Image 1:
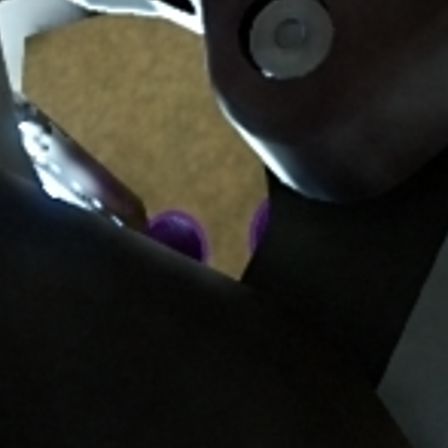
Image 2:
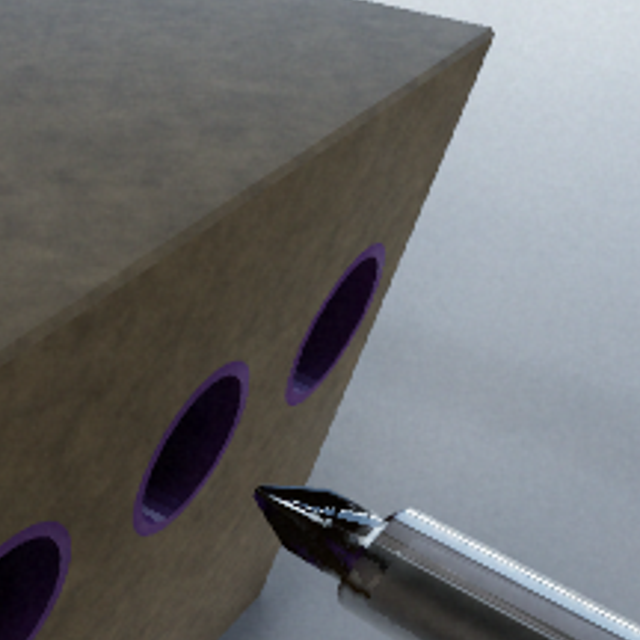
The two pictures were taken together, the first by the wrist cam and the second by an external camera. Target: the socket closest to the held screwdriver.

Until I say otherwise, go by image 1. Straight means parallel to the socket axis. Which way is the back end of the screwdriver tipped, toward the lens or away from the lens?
Toward the lens
